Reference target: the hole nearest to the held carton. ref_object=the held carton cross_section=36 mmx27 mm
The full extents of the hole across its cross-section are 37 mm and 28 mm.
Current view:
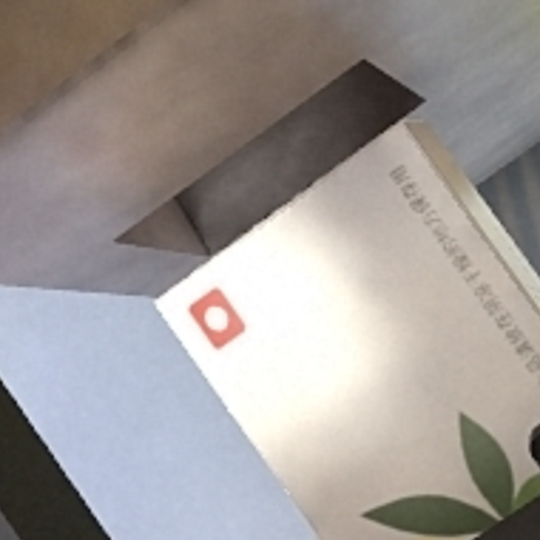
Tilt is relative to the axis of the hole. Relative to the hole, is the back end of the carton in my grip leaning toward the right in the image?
Yes
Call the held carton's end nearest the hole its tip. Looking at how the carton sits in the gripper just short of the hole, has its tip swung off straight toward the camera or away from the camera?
Its tip has swung 13° toward the camera.
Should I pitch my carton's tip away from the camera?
Yes.
